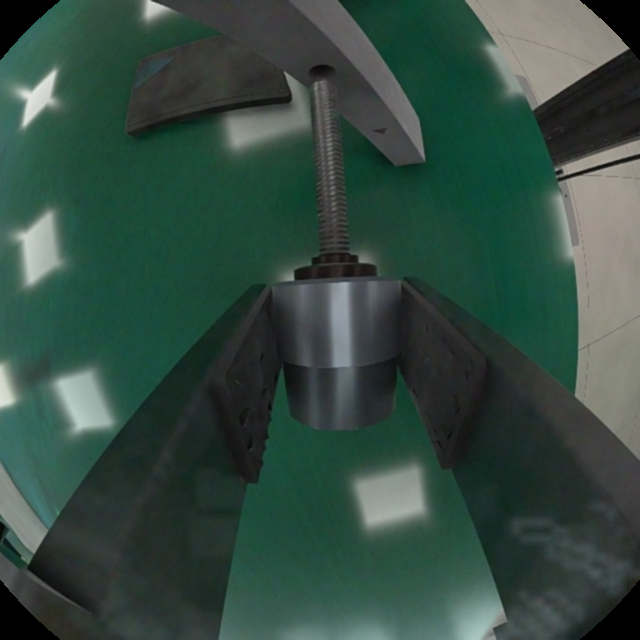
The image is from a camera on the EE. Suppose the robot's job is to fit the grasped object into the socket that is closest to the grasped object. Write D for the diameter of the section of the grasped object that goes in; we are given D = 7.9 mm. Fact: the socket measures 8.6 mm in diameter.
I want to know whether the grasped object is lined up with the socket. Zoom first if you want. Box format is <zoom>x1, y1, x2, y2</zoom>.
<zoom>250, 10, 420, 180</zoom>
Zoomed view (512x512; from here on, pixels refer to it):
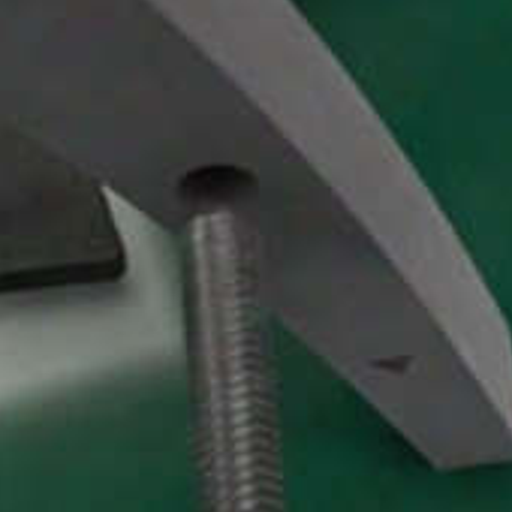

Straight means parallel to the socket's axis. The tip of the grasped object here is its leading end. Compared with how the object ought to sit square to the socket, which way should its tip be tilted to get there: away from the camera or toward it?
Toward it

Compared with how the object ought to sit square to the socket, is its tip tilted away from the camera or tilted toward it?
Away from the camera

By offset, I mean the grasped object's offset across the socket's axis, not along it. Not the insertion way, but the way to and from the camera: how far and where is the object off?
3 mm too close to the camera

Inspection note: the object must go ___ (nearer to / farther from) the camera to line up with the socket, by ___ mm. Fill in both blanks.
Farther from, 3 mm

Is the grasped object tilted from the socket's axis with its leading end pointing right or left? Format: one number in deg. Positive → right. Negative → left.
-0.6
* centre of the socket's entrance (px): x=217, y=188
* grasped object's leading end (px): x=219, y=236
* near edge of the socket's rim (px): x=215, y=164
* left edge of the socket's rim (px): x=175, y=191
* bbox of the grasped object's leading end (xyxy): [178, 212, 260, 260]
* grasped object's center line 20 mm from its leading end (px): x=232, y=397
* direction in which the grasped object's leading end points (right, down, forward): [-0.06, -0.99, -0.12]
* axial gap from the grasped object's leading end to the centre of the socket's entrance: 10 mm
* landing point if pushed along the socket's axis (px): x=214, y=170
